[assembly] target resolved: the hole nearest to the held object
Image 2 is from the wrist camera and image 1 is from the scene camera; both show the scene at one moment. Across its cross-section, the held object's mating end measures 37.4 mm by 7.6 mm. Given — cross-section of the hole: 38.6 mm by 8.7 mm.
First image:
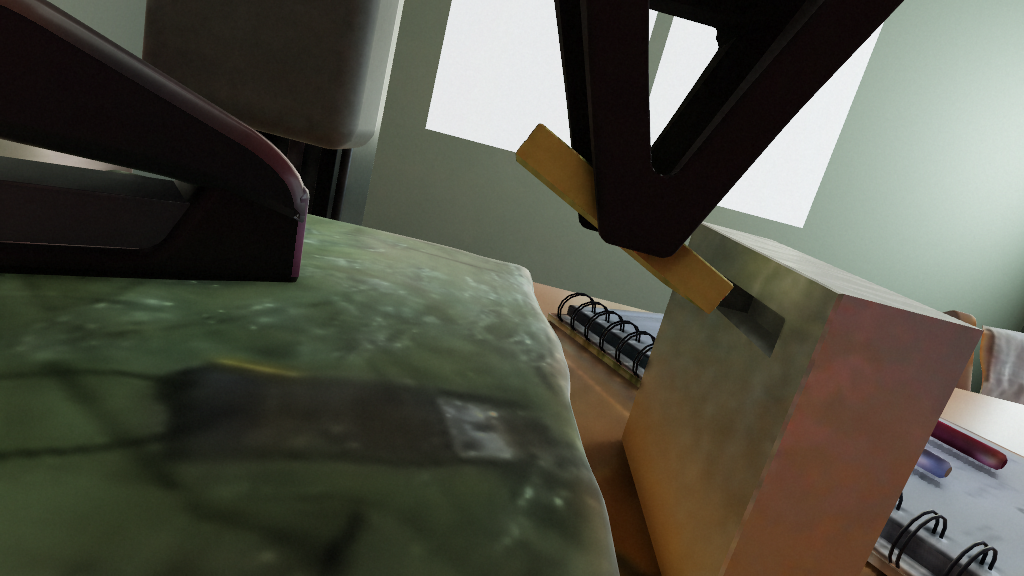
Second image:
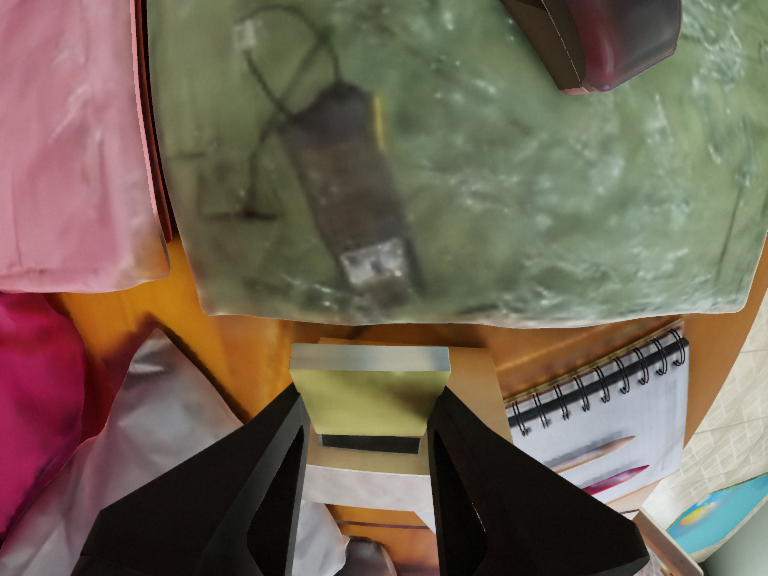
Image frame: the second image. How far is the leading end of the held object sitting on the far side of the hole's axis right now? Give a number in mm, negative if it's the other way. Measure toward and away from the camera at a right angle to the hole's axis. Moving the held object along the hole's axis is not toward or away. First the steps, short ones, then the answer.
The second image: leading end at [369, 426], hole at [369, 442]
The first image: leading end at [695, 285], hole at [743, 310]
Let g be the gap along the axis, d the offset away from the second image's camera, and s the offset to the right in the second image
s ≈ 0.1 mm
In the second image it looks 5.9 mm out along the axis: 0.64 g + 0.77 d = 5.9
In the first image it looks 11.4 mm out along the axis: 0.91 g + 0.05 d + 0.4 s = 11.4
Solving: g = 12.6 mm, d = -2.8 mm
=> -2.8
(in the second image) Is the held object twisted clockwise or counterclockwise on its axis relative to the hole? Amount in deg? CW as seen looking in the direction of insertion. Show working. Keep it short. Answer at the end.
Across its leading end, its midline runs from [316, 424] to [423, 426]
Matched to the hole, that would run from [317, 420] to [423, 430]
So it's rolled about 5° counterclockwise
=> Counterclockwise, 5°
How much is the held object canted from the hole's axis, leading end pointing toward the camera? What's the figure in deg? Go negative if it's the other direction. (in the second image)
-25
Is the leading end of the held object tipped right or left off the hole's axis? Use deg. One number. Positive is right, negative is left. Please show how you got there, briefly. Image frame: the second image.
Leading end at [369, 426]
50 mm back along its center line: [370, 360]
If it were straight, that would be at [373, 301]
The difference has a component of 1.2 px left
At about 3.94 px/mm, that's 1.2 / 3.94 = 0.3 mm
Its rear end leans asin(0.3 / 50) = 0° that way
=> 0
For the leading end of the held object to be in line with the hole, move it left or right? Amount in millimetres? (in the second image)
Left, 0.1 mm
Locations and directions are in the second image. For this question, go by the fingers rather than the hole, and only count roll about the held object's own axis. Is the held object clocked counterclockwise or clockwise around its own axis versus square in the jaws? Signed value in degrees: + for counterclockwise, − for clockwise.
0
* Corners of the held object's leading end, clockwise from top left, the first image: [682, 261], [737, 287], [711, 316], [663, 283]
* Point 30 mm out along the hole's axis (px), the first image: [619, 278]
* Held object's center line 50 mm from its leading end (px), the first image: [528, 146]
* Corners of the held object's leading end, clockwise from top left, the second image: [317, 414], [422, 416], [423, 436], [316, 434]
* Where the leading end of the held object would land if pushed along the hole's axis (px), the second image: [369, 448]
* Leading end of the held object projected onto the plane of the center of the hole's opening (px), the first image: [747, 298]
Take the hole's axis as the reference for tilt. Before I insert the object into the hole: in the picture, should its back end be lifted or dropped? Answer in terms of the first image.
Dropped
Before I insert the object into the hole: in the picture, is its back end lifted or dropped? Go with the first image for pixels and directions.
Lifted
